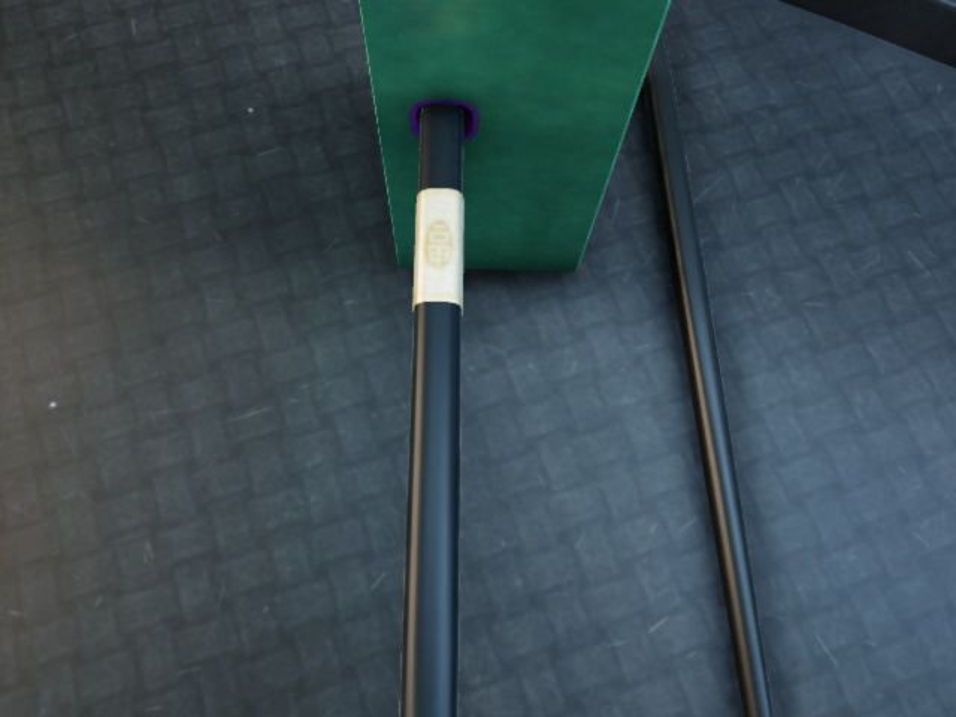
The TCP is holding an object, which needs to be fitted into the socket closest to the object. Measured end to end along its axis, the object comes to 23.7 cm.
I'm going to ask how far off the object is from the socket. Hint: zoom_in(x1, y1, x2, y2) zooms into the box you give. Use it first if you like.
zoom_in(310, 50, 530, 270)
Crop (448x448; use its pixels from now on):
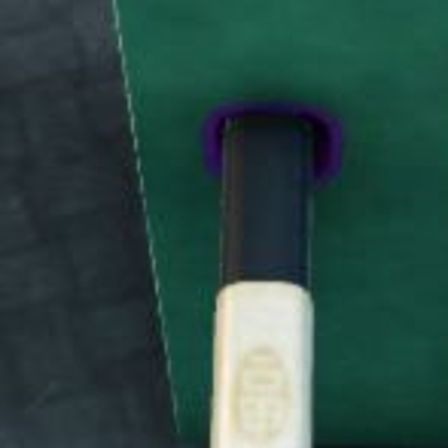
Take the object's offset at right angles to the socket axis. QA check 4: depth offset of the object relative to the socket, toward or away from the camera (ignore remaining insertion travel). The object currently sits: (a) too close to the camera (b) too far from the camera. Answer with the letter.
a
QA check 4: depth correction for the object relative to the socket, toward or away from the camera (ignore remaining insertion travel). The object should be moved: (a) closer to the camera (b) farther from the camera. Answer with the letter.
b
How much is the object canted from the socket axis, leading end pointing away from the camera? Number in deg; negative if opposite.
3
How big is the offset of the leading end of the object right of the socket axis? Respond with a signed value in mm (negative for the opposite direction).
-0.4
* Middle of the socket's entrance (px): [273, 147]
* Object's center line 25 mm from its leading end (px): [262, 392]
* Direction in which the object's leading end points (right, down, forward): [0.00, -0.93, 0.37]
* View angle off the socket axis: 55°
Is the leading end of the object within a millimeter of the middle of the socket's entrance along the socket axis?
Yes
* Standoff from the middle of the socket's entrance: 0.8 mm
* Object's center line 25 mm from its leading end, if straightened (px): [259, 401]
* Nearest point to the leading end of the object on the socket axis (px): [272, 155]
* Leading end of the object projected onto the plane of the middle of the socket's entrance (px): [268, 123]
